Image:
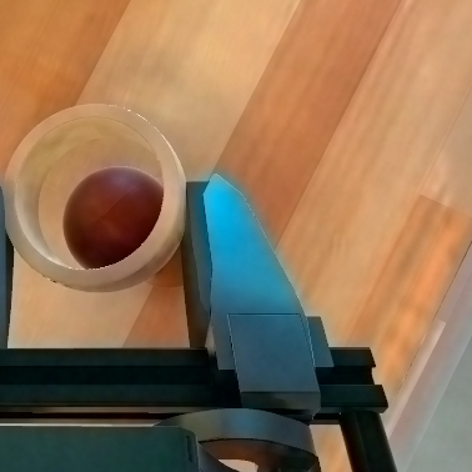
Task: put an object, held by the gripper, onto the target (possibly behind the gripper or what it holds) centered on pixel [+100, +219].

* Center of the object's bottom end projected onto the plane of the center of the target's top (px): (108, 205)
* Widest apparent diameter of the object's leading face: 171 px
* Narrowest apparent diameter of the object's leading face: 162 px
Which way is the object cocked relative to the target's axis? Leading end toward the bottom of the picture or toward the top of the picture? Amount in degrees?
Down, 8°
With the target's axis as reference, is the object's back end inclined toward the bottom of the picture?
No
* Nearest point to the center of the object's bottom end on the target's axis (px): (95, 218)
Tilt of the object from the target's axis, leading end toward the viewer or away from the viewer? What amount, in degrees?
Away, 3°
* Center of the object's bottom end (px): (104, 204)
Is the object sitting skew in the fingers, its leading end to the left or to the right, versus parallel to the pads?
Right
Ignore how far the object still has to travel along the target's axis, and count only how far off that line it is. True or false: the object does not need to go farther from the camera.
False
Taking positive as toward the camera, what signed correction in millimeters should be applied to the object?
-1 mm
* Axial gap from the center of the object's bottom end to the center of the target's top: 4 mm
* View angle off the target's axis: 19°
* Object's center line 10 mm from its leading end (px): (93, 195)
